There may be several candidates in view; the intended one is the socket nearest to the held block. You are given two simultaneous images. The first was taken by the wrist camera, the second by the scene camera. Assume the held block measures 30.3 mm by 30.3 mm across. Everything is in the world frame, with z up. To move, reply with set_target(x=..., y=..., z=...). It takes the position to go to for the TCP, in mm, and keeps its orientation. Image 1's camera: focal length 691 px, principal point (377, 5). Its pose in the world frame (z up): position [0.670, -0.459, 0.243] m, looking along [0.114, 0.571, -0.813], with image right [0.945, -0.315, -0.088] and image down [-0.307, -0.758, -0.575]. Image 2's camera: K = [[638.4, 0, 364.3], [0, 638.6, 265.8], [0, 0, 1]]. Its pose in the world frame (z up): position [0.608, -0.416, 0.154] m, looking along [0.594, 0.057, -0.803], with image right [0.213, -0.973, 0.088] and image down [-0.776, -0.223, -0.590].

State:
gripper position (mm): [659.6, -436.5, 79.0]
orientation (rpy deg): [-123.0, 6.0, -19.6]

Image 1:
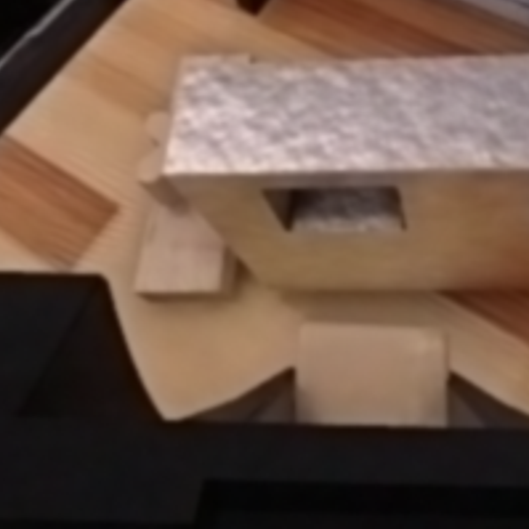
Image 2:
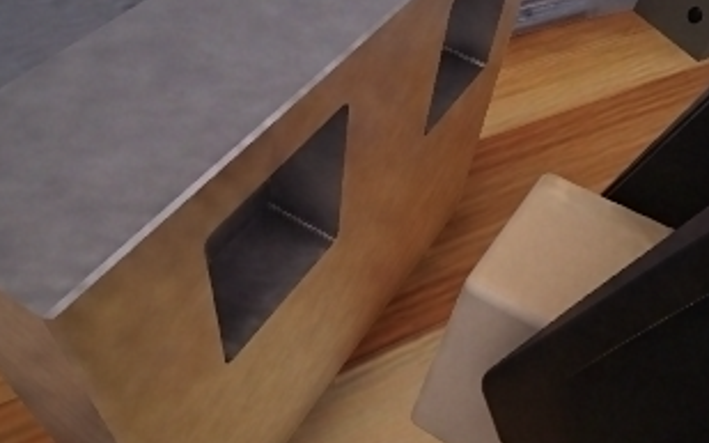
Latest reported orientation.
[-123.0, 6.0, -19.6]
